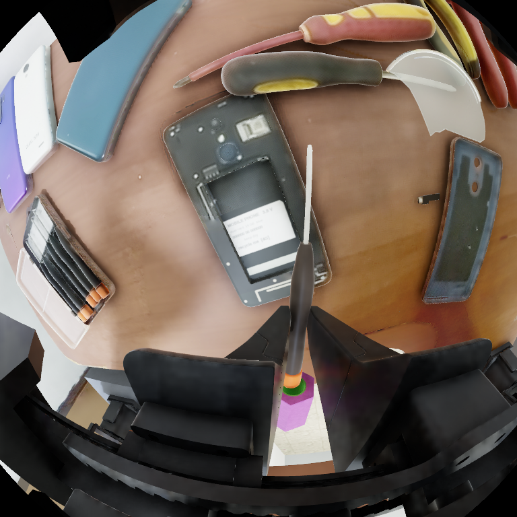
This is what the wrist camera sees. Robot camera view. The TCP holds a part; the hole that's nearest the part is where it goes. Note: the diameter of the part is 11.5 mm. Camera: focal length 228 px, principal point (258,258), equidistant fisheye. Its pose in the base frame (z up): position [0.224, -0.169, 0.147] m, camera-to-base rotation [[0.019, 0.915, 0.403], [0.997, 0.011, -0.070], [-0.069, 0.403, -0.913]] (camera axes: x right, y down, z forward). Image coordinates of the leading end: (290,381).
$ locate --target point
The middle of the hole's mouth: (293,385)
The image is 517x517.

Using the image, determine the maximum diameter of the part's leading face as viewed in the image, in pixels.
20

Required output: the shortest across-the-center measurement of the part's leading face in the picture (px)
15

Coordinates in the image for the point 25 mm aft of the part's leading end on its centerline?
(294,353)

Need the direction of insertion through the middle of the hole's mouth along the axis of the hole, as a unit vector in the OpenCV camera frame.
[0.01, 0.92, 0.40]

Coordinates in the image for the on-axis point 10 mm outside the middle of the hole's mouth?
(294,375)

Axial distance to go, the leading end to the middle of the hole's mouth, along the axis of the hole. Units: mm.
0 mm

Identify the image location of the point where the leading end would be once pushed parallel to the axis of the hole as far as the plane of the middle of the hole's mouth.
(290,382)

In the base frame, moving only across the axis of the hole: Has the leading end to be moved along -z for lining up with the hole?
no

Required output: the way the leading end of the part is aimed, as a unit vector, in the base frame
[1.00, -0.01, 0.03]

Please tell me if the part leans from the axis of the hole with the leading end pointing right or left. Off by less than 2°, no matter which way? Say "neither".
neither

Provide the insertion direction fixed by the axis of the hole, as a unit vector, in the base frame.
[1.00, -0.01, 0.00]

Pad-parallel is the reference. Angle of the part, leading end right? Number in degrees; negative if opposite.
0

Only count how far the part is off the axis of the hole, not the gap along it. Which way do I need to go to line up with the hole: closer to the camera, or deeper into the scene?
Closer to the camera.

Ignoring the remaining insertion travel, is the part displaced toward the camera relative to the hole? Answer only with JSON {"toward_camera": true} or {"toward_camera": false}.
{"toward_camera": false}

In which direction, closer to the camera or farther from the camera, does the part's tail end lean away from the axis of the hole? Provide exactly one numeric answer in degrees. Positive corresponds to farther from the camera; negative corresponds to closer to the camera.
2

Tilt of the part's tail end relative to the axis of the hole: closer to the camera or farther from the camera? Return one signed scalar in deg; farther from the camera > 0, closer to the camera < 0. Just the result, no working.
2

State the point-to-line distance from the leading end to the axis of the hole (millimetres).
3
